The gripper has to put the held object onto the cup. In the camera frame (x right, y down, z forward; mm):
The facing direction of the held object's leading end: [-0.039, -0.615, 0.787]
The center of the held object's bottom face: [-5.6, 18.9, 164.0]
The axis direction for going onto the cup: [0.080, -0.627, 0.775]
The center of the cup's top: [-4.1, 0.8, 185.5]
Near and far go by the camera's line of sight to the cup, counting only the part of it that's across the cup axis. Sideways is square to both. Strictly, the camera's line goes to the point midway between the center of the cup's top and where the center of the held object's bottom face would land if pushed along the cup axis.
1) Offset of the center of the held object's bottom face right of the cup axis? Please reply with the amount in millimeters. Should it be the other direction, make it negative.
0.8
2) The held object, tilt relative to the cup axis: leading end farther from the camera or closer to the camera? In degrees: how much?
farther, 1.8°
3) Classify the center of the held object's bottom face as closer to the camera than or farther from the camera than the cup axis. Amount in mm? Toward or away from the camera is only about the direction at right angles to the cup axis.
farther, 0.4 mm
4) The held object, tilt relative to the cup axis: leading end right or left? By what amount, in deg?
left, 6.6°
